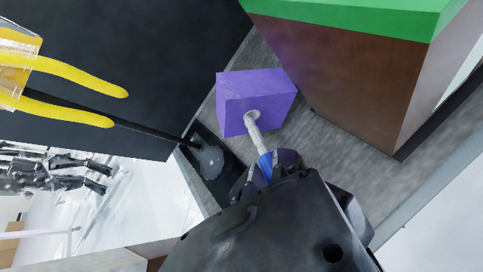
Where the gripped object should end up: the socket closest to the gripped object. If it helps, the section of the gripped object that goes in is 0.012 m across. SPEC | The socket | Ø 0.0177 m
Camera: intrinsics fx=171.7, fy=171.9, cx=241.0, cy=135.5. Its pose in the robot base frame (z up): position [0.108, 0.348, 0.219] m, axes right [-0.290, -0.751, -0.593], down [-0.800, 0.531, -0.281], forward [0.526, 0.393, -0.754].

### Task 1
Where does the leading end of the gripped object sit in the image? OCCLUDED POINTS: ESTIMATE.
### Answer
[246, 117]
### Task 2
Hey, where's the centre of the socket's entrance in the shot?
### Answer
[251, 116]
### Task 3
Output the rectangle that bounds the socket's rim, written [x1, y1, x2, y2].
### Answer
[244, 111, 258, 121]
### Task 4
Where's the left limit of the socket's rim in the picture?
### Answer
[244, 119]
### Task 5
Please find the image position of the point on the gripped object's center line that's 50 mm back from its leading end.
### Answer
[264, 152]
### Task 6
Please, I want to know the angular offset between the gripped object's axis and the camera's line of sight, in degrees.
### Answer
57°
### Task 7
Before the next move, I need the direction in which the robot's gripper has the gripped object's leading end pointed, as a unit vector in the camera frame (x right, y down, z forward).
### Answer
[-0.36, -0.80, 0.48]
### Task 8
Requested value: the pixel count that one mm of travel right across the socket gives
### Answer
0.8
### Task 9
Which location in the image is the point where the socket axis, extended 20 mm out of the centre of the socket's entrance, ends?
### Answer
[257, 129]
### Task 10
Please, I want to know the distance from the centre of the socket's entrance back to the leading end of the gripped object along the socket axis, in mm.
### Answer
0.8 mm
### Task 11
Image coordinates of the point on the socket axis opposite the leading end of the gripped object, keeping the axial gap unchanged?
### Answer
[251, 116]
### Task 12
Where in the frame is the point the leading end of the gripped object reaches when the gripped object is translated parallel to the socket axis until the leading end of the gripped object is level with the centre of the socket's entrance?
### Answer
[246, 116]
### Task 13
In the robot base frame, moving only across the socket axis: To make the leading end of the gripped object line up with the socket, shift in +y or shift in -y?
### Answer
-y
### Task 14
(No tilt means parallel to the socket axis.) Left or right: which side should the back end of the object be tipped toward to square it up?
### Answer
Left
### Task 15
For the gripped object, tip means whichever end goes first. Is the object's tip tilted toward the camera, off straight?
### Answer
Yes.
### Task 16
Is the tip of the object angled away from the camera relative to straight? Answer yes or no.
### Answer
no
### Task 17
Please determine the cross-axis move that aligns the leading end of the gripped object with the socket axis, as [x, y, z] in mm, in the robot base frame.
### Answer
[0.0, -4.2, -5.0]
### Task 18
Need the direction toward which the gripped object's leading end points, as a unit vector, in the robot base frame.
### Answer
[1.00, 0.03, 0.08]
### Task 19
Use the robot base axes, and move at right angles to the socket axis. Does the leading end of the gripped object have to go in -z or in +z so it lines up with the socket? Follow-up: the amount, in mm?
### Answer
-z, 5.0 mm
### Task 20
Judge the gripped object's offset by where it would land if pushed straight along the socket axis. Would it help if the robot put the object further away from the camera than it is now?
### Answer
Yes
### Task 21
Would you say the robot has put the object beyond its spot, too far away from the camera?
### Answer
No
